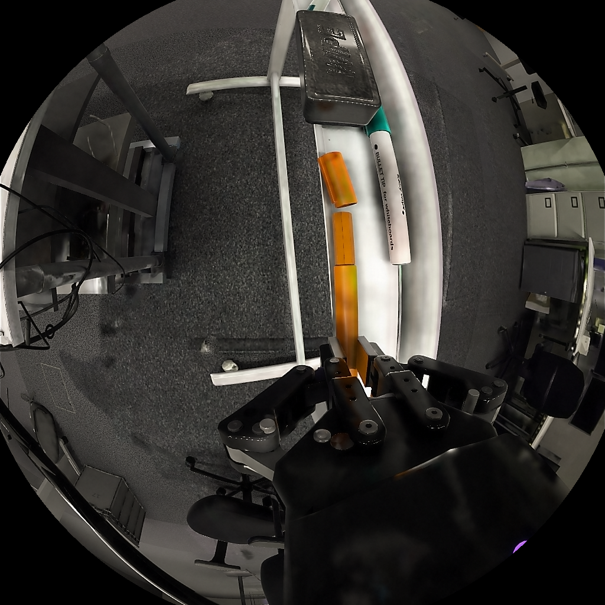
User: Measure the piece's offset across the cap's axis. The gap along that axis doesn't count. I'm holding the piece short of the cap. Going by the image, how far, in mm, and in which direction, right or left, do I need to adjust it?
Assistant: 5 mm, right
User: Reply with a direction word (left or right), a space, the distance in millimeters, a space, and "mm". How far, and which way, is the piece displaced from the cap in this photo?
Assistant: left 5 mm
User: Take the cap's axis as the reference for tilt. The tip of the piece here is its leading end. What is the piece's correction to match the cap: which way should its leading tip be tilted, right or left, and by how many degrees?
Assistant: Left, 10 degrees
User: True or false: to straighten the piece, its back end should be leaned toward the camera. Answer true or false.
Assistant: false
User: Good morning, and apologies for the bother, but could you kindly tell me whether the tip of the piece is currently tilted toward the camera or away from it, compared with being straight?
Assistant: Away
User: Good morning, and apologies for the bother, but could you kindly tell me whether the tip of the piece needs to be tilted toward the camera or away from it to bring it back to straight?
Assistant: Toward
